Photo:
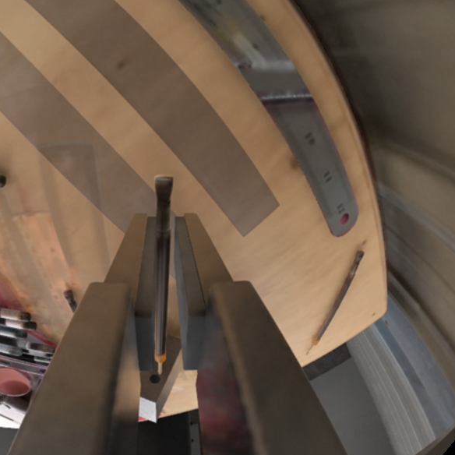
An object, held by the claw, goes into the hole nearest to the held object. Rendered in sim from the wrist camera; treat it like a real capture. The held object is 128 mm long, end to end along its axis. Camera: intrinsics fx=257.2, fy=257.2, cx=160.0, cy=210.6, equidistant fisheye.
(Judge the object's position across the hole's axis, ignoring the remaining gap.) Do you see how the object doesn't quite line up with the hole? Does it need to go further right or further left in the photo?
It needs to go further left.
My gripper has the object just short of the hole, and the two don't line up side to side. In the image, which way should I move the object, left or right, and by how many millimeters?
Left, 3.1 mm
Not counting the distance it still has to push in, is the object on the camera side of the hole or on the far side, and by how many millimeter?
On the far side, 3.0 mm.
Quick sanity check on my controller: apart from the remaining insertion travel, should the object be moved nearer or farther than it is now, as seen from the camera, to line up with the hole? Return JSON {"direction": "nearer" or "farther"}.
{"direction": "nearer"}
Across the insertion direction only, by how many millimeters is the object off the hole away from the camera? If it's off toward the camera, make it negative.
+3.0 mm
